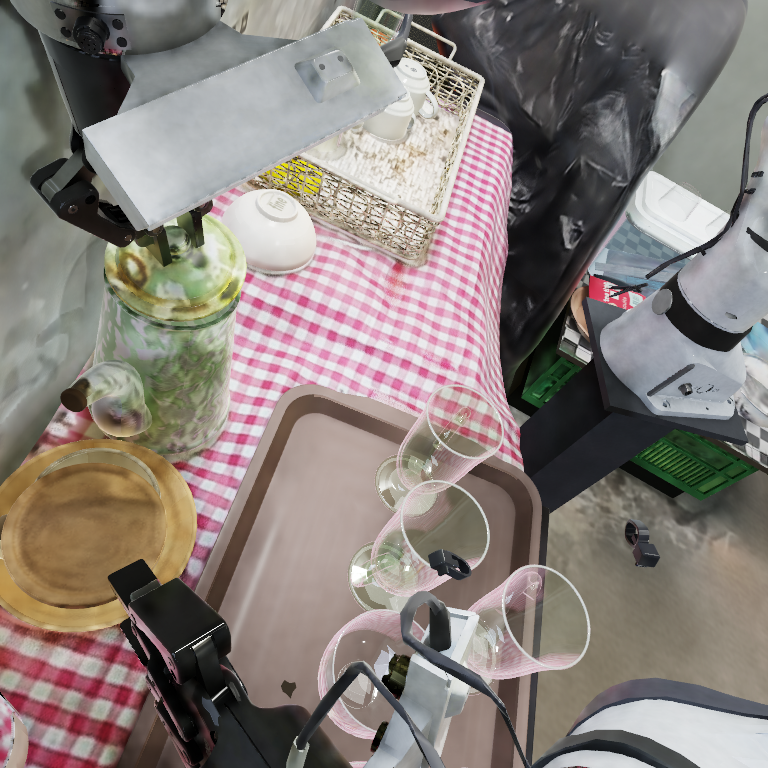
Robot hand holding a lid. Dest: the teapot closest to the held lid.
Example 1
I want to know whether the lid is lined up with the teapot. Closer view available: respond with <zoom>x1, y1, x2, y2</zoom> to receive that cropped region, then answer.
<zoom>40, 160, 270, 390</zoom>
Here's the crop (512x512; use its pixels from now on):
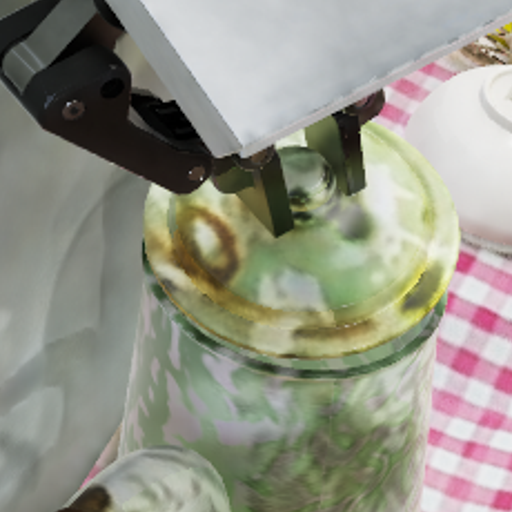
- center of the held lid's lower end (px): (306,231)
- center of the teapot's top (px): (301,262)
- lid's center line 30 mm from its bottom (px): (297,176)
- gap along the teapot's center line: 15.5 mm
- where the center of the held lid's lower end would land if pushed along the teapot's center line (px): (302,263)
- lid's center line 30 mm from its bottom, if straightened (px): (314,163)

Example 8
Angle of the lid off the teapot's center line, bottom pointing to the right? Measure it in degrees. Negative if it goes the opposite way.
9

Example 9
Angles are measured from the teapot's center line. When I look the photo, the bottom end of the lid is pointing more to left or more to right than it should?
right

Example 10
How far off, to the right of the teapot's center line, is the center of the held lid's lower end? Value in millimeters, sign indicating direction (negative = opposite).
0.2

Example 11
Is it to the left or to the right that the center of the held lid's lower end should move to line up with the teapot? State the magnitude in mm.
left, 0.2 mm

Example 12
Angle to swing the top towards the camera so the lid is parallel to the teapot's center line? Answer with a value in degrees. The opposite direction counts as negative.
-11

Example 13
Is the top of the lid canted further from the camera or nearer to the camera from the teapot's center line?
nearer
